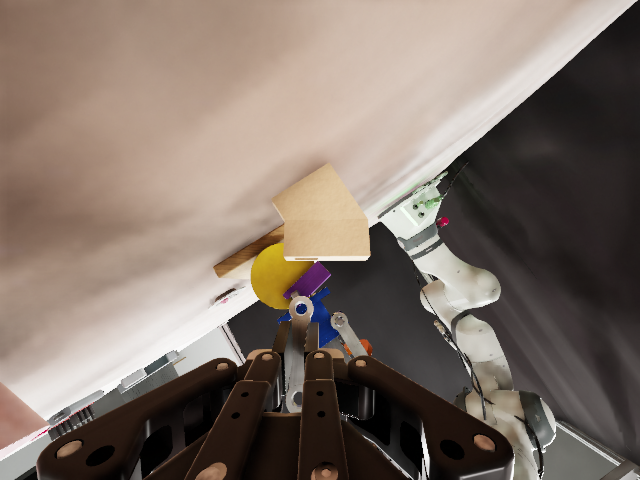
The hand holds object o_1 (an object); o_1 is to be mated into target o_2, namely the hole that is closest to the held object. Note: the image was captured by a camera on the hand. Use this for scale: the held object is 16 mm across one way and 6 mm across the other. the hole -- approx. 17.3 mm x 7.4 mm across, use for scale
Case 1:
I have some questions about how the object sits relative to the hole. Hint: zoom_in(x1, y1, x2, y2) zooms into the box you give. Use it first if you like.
zoom_in(200, 180, 400, 380)
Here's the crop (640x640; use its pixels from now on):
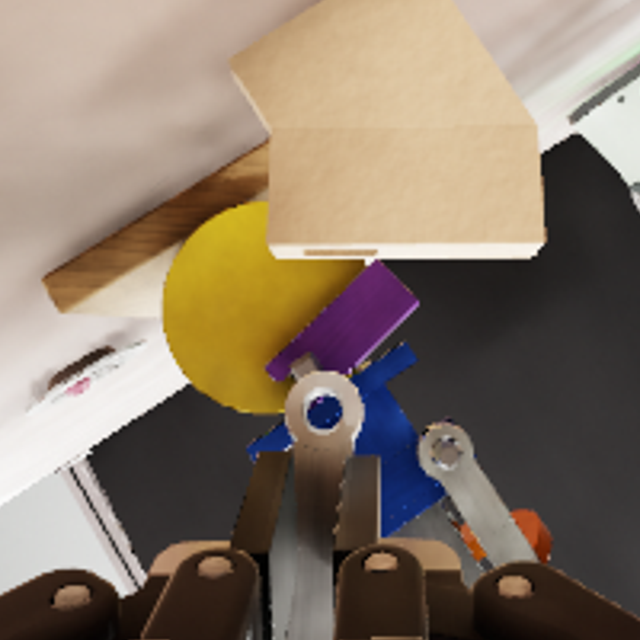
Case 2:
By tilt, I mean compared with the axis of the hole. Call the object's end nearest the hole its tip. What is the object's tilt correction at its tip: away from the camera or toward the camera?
The tip needs 4° toward the camera.
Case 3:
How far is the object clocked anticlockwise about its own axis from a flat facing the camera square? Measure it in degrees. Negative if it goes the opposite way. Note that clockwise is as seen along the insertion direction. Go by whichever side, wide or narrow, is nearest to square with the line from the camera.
+4
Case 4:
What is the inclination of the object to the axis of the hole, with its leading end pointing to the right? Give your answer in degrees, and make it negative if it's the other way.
0
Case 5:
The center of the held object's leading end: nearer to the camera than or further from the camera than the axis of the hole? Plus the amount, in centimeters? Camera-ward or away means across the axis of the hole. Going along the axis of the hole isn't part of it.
Can't tell exactly from this view: somewhere between 1.50 cm nearer and 0.10 cm nearer. A closer look or another angle would help.
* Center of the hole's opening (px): (339, 252)
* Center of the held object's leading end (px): (325, 372)
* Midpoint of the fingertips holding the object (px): (321, 507)
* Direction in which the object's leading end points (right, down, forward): [0.00, -0.93, 0.35]
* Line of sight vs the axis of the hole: 78°
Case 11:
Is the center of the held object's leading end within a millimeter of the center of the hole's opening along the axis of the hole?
No
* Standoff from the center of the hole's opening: 2.67 cm
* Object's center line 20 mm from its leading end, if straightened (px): (323, 473)
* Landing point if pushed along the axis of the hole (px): (327, 248)
